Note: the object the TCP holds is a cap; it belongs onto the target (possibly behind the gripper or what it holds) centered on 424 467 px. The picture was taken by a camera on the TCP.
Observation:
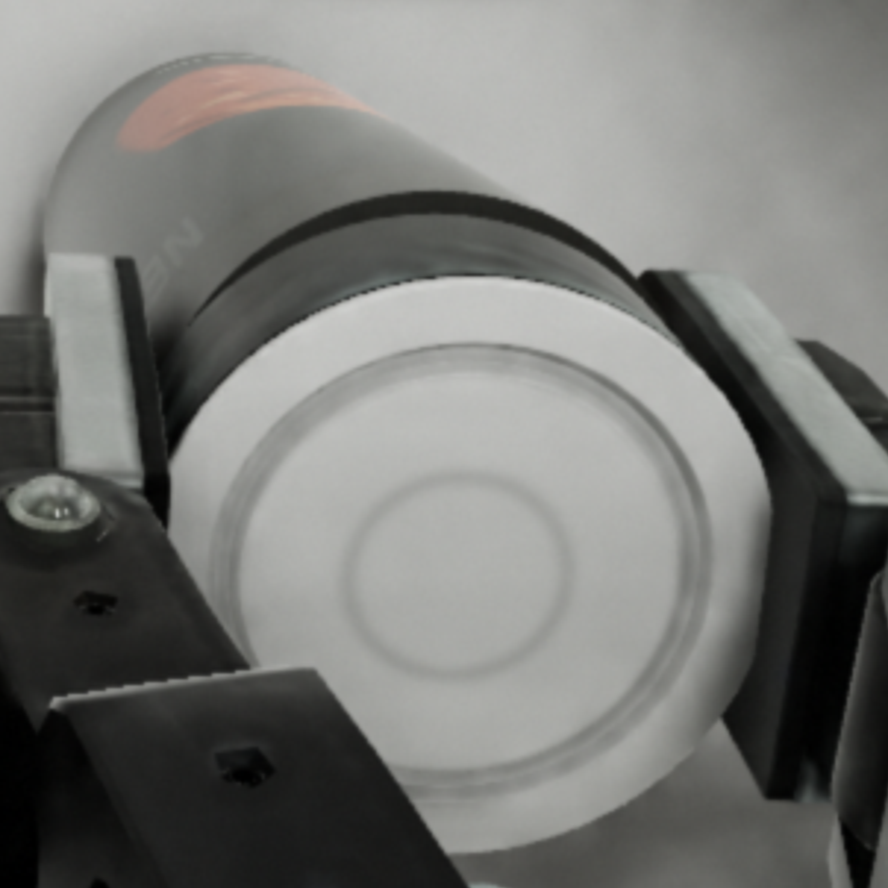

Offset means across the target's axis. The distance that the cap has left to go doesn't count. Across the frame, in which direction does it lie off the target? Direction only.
left

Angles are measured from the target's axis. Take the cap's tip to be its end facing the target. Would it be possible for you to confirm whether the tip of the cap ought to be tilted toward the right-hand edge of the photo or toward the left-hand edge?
It ought to be tilted toward the left-hand edge.

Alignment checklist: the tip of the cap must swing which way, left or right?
left

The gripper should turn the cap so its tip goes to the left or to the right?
So the tip goes to the left.

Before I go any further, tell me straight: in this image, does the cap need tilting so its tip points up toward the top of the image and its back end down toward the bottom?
No

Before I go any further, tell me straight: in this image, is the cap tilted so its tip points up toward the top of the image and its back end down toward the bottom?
Yes
